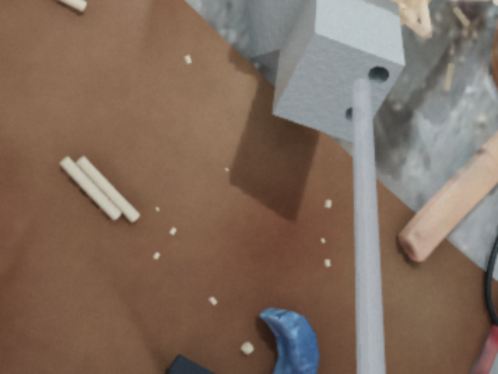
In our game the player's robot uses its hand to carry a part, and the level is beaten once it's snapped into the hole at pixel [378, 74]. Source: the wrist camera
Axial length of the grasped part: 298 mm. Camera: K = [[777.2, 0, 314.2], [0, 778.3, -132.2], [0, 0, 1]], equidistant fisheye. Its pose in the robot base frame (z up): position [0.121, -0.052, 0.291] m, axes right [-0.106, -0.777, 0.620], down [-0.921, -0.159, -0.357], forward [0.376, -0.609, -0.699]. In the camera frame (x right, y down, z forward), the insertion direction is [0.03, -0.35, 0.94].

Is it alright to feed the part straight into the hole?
No. Shift the part 7 mm to the right and 3 mm nearer to the camera. Then slide it straight in.
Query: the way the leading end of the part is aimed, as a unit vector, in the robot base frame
[0.67, -0.53, -0.51]
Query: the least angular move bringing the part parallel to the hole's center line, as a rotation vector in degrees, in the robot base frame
[0, 0, 0]
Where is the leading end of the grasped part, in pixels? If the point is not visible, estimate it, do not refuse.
x=361, y=85
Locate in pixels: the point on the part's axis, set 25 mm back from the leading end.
x=362, y=128
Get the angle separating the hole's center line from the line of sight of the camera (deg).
36 degrees
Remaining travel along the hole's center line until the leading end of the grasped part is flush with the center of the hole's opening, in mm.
2 mm
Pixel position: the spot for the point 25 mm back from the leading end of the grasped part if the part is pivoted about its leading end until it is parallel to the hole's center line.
x=362, y=128
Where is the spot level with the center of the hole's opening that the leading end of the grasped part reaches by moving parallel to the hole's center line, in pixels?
x=361, y=83
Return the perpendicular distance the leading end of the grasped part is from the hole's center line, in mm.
7 mm
